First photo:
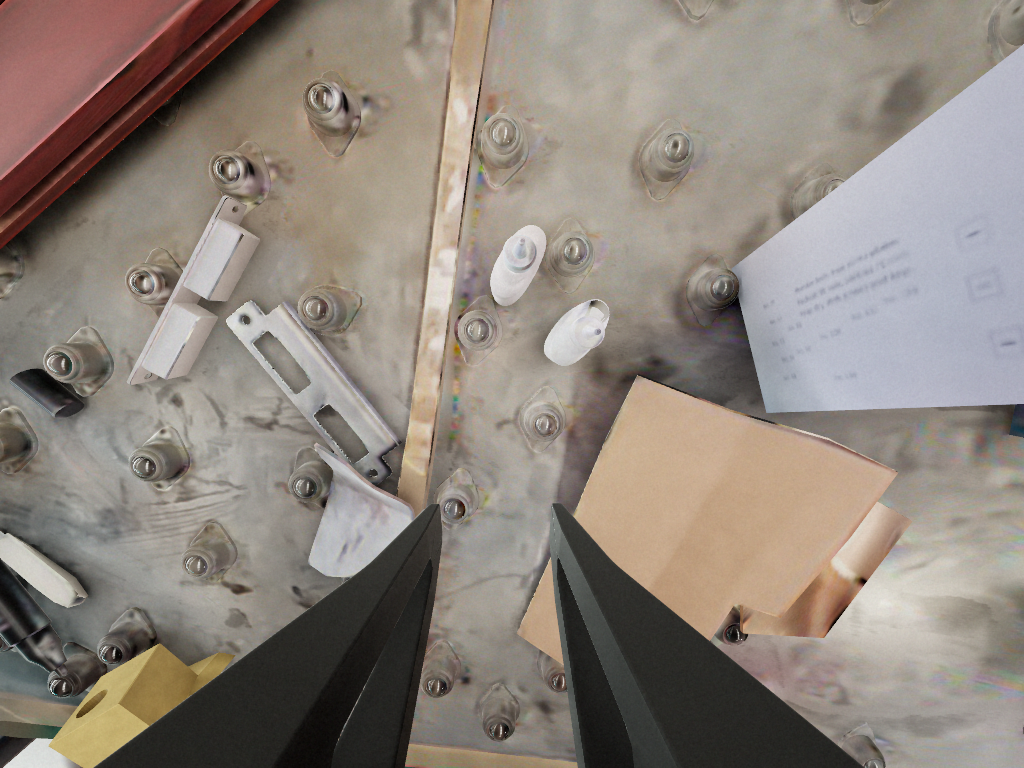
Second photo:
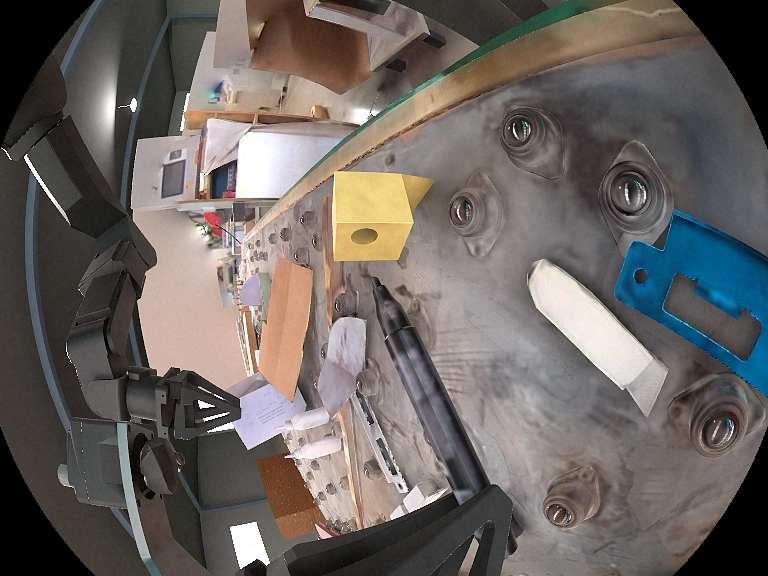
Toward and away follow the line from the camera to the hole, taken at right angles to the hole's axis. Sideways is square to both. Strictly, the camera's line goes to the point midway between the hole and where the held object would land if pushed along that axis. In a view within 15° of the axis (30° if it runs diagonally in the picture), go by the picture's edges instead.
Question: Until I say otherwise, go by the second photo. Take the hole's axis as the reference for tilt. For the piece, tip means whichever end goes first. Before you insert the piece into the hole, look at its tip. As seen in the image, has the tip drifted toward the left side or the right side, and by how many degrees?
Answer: The left side, 15 degrees
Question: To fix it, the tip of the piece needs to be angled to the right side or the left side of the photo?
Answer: It needs to be angled to the right side.
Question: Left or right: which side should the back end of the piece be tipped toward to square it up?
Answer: Left
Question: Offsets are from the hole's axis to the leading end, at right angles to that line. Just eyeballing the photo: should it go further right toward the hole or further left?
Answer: It should go further left.
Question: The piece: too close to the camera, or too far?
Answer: Too far
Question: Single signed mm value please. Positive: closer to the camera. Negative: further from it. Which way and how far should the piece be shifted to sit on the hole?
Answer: 1.4
